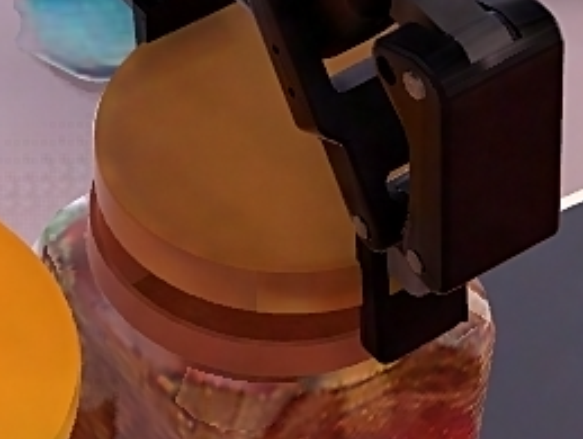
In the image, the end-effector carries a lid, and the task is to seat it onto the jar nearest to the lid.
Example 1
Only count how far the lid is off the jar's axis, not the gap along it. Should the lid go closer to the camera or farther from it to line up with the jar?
Farther
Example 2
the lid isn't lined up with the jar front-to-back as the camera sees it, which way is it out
forward, toward the camera
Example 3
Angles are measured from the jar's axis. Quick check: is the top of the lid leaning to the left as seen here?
Yes.
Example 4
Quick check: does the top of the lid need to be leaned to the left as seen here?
No.
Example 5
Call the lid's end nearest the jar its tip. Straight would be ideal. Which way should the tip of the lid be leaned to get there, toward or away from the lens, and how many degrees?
Toward the lens, 1.9°
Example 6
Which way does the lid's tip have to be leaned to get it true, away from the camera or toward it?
Toward
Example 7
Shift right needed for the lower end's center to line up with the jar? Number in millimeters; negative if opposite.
-3
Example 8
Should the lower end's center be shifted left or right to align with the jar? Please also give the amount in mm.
left, 3 mm
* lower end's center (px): (292, 168)
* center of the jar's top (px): (271, 214)
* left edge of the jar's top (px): (88, 195)
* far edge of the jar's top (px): (284, 91)
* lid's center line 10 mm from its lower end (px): (292, 132)
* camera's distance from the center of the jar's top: 86.7 cm
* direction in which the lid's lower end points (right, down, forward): [-0.01, 0.69, 0.72]
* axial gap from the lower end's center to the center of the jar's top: 17 mm
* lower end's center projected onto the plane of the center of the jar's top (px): (285, 229)
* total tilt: 5.0 degrees
